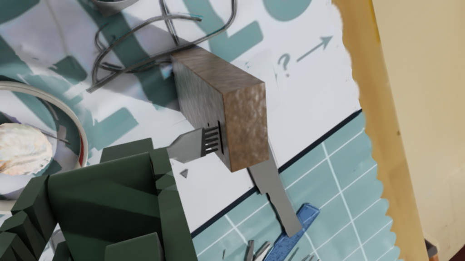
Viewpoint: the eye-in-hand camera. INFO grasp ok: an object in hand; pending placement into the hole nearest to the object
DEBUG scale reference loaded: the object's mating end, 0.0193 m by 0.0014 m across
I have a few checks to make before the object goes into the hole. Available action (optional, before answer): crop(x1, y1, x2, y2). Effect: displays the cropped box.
crop(160, 90, 260, 190)
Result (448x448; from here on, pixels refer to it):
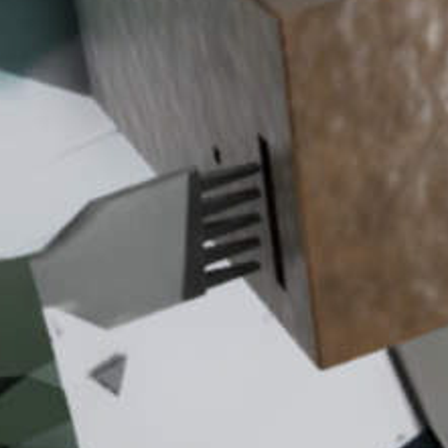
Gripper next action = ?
Turn the object 8° counterclockwise, as seen from its back end. Shift the object 3.1 mm toward the camera. Then slide it straight in.
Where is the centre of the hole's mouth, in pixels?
[272, 214]
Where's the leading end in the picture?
[261, 215]
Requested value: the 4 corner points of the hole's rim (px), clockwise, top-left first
[257, 131], [267, 142], [287, 294], [276, 282]
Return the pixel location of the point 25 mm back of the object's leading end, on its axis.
[66, 274]
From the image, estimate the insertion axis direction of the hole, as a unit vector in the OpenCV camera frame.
[0.90, -0.28, 0.33]
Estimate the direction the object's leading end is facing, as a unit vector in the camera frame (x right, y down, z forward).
[0.90, -0.27, 0.35]
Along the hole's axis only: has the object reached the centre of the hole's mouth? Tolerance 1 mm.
Yes
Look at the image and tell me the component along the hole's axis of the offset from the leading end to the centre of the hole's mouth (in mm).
0.5 mm
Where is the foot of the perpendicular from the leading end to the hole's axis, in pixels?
[269, 215]
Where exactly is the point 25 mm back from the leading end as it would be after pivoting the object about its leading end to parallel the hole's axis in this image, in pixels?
[66, 276]
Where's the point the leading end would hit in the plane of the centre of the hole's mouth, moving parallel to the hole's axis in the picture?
[264, 214]
